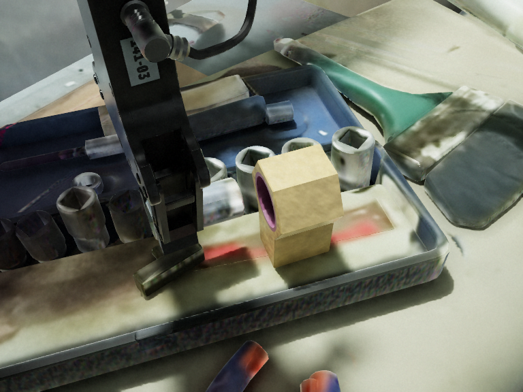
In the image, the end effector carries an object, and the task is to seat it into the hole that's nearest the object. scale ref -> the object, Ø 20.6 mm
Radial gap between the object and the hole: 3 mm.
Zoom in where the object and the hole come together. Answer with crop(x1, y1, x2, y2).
crop(140, 110, 310, 280)
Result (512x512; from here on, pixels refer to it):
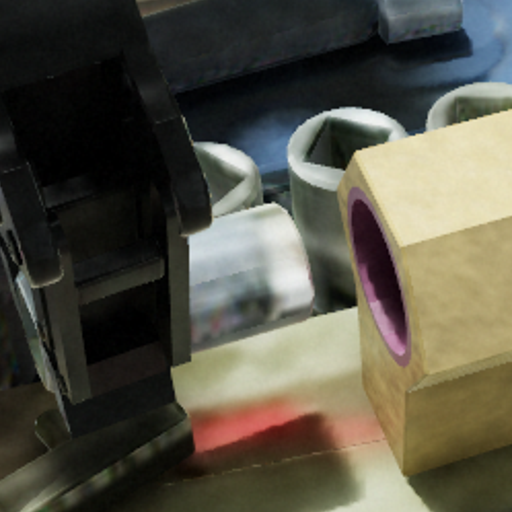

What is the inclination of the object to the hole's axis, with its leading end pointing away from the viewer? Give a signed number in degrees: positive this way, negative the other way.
+5

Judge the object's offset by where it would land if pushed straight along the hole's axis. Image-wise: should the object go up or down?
Down

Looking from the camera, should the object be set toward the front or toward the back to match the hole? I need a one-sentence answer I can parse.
It should be set toward the front.

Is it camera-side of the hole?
No.

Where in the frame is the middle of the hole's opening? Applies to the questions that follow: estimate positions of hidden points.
(378, 277)

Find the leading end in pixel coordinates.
(292, 260)

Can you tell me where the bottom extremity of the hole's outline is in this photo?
(400, 355)

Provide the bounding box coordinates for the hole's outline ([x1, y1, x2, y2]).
[351, 198, 406, 355]

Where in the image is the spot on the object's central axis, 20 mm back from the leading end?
(180, 292)

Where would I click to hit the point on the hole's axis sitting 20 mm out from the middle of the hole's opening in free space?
(262, 310)

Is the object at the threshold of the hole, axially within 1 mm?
no

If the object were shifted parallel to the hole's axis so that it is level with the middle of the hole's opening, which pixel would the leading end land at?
(355, 243)
